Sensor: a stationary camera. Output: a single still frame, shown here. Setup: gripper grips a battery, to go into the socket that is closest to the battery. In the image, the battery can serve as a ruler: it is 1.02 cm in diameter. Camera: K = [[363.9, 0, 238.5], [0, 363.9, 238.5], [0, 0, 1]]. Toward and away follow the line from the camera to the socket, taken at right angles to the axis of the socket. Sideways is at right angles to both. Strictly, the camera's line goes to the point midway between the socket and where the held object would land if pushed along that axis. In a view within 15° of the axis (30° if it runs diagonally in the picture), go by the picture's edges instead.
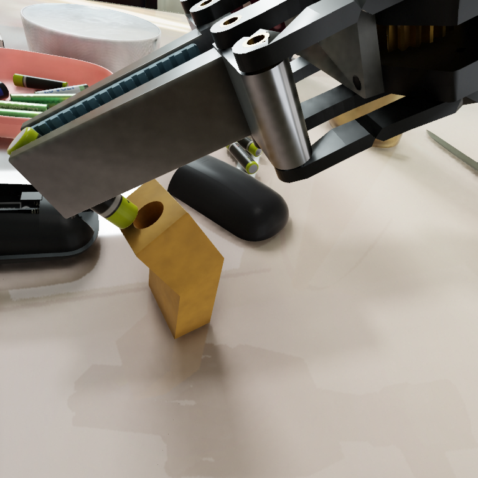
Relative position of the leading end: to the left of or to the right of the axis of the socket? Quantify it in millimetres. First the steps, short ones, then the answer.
Leading end at (131, 219), socket at (148, 214)
Gap along the axis ≈ 1.0 mm
Pushed straight in, it lands at (133, 221)
Its miss has a component of 15.5 px to the left
Scale that way ≈ 2.71 px/mm
Offset = 15.5 / 2.71 = 5.7 mm
Final answer: 5.7 mm left

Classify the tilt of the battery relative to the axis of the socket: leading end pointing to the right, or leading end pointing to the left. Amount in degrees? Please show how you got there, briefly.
Leading end at (131, 219)
30 mm back along its center line: (60, 169)
If it were straight, that would be at (73, 160)
The difference has a component of 15.9 px to the left
At about 3.21 px/mm, that's 15.9 / 3.21 = 5.0 mm
Its tail end leans asin(5.0 / 30) = 10° that way, so its leading end points to the right
Final answer: 10 degrees right

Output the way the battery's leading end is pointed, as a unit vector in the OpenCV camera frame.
[0.57, 0.50, 0.65]
